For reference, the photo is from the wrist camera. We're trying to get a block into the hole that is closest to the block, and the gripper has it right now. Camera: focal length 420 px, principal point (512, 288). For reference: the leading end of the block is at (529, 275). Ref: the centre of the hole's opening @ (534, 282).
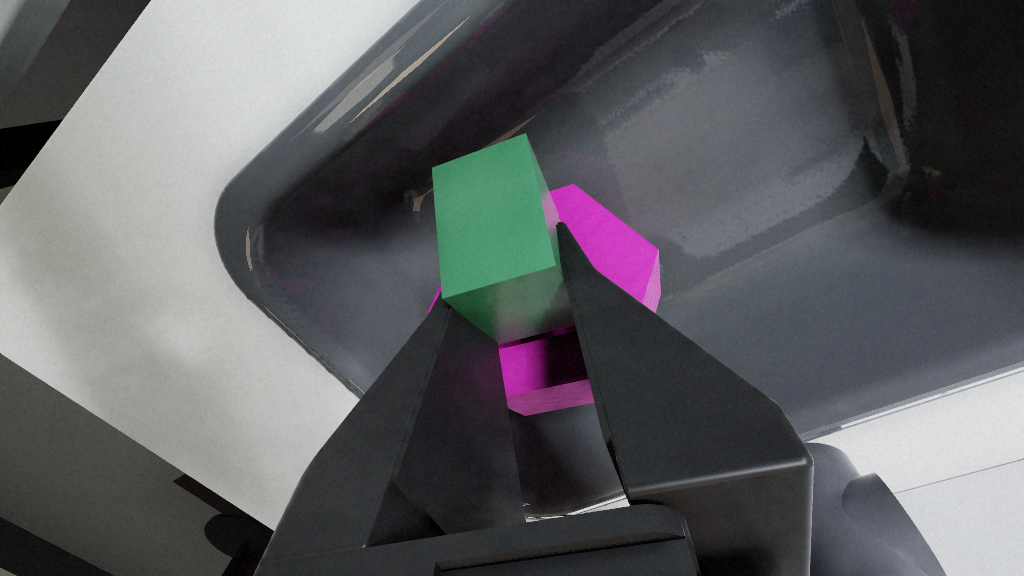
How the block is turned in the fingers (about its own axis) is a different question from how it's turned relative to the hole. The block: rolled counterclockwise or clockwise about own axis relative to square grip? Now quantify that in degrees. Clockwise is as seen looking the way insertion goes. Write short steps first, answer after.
Across its leading end, its midline runs from (490, 287) to (570, 264)
Square in the fingers, that would run from (490, 287) to (570, 263)
So it's rolled about 0°
So: 0°
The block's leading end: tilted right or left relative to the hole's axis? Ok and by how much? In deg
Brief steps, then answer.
Leading end at (529, 275)
30 mm back along its center line: (495, 224)
If it were straight, that would be at (494, 224)
The difference has a component of 1.0 px right
At about 3.88 px/mm, that's 1.0 / 3.88 = 0.3 mm
Its tail end leans asin(0.3 / 30) = 1° that way, so its leading end points left
So: Left, 1°
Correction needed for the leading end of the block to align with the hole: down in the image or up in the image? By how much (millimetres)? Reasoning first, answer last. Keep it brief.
Leading end at (529, 275), hole at (534, 282)
Gap along the axis ≈ 8.0 mm
Pushed straight in, it lands at (536, 286)
Its miss has a component of 4.5 px down in the image
Scale that way ≈ 2.78 px/mm
Offset = 4.5 / 2.78 = 1.6 mm
So: Up, 1.6 mm
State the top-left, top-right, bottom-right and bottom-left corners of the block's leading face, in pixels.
(483, 237), (558, 213), (585, 322), (498, 344)
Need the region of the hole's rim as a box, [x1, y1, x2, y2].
[490, 221, 587, 348]
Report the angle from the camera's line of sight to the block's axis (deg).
30°
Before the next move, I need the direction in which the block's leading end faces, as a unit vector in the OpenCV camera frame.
[0.32, 0.40, 0.86]
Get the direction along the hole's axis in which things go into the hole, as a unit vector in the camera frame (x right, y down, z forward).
[0.32, 0.40, 0.86]
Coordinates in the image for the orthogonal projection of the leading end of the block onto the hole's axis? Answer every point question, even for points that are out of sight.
(527, 271)
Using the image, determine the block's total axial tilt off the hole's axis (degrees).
1°
